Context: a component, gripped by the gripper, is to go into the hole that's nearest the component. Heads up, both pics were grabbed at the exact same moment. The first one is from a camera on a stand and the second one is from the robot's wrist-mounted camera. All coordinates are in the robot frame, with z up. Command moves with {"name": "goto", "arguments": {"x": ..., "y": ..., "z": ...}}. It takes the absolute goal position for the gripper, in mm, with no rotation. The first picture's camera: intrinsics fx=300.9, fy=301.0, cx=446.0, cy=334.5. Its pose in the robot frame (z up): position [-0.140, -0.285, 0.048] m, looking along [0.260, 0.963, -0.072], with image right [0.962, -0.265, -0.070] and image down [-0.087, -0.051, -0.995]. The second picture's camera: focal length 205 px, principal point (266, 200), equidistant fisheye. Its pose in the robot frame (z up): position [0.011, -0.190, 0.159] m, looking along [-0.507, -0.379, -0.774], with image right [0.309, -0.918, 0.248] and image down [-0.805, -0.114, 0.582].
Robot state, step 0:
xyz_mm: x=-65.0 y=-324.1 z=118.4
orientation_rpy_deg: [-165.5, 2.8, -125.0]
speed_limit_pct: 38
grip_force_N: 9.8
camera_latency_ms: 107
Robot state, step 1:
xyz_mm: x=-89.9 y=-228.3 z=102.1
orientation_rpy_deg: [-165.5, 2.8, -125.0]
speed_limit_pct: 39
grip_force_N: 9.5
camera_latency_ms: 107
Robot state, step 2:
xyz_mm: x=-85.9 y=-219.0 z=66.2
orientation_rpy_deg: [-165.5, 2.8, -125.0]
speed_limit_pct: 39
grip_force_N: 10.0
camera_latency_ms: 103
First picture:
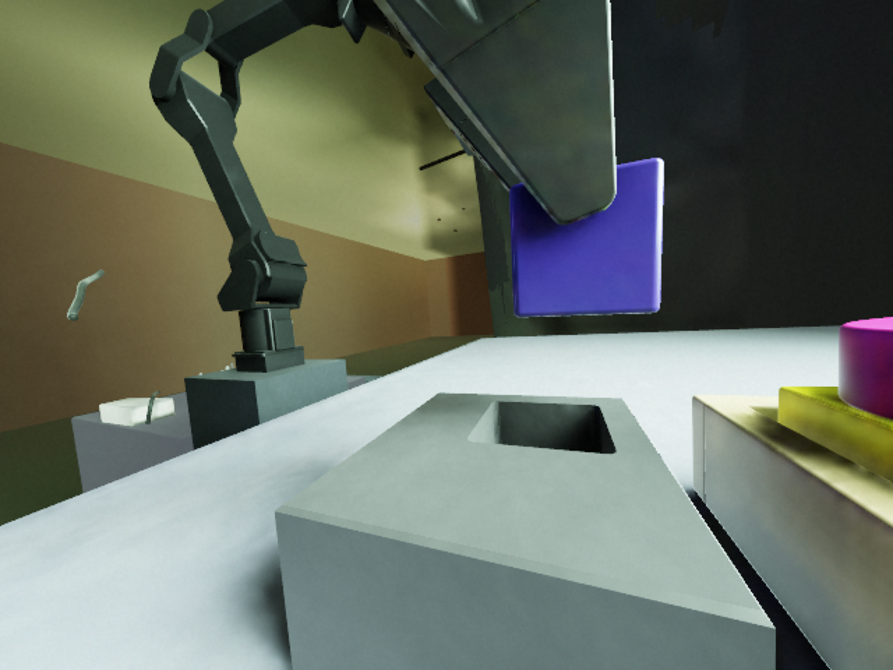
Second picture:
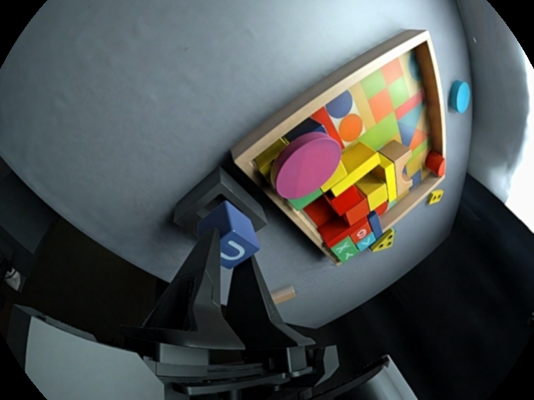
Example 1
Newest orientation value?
[-165.5, 2.8, -125.0]

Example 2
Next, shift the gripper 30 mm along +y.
{"name": "goto", "arguments": {"x": -85.9, "y": -189.0, "z": 66.2}}

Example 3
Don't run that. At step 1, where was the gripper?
x=-89.9 y=-228.3 z=102.1

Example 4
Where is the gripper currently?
x=-85.9 y=-219.0 z=66.2
